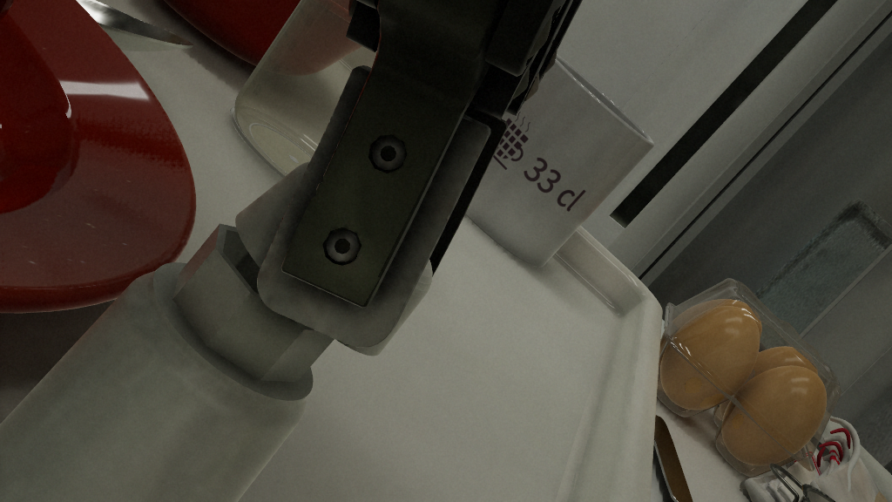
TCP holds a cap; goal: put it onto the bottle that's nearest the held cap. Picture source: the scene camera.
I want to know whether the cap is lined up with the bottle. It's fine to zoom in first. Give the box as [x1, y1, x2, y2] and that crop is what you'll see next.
[120, 180, 370, 430]
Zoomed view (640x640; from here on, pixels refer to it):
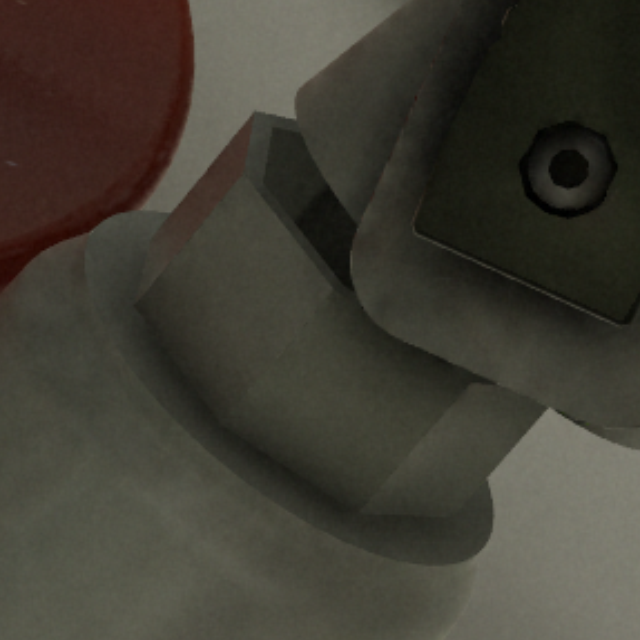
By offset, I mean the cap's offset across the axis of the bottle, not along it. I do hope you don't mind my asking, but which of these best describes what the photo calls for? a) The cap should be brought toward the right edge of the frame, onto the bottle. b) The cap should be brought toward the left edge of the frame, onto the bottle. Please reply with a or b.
b
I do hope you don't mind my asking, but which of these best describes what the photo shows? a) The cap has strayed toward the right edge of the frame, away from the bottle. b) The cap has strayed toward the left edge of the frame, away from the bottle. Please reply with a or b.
a
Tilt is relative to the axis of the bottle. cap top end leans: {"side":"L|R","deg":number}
{"side":"R","deg":4}
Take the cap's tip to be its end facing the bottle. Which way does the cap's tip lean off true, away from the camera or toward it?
Toward
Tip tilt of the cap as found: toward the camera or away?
As found, the tip is tilted 4° toward the camera.
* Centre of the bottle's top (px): (407, 251)
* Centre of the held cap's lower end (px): (487, 262)
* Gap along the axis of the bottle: 2.9 mm
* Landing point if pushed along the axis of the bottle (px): (459, 295)
